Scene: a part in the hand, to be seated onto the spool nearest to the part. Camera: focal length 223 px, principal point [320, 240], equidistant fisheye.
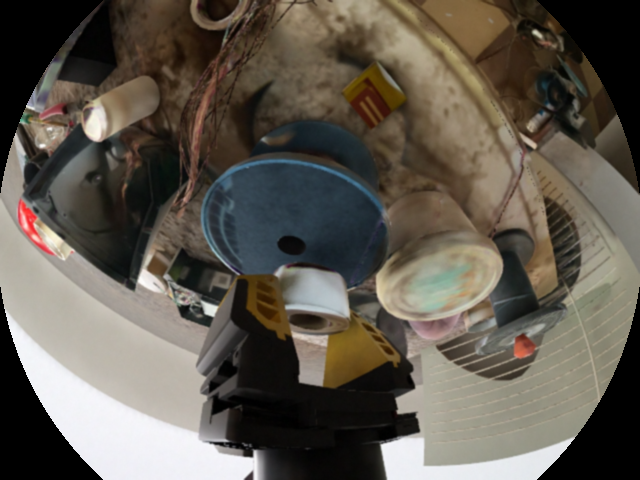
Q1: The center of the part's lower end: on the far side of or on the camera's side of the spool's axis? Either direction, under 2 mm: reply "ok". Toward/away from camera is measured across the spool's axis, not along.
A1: Far side
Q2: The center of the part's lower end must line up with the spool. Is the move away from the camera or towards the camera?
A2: Towards
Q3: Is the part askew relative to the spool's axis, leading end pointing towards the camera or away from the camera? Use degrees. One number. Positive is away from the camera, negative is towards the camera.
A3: 0
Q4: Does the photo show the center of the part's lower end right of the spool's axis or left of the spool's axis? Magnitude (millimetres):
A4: Right, 16.3 mm
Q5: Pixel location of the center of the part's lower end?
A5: [309, 284]
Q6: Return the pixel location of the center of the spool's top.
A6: [292, 246]
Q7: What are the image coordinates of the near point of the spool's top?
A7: [304, 162]
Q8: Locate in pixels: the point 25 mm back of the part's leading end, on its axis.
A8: [304, 316]
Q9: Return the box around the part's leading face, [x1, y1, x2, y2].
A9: [272, 261, 346, 301]
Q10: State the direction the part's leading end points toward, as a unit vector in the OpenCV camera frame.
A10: [0.11, -0.73, 0.68]
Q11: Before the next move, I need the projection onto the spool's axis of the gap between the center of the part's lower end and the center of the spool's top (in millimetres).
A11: 14.6 mm
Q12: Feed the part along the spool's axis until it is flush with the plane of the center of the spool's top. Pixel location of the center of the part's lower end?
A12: [311, 267]
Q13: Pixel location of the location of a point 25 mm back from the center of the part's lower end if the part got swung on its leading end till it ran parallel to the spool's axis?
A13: [304, 316]
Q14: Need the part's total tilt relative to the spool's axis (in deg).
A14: 0°
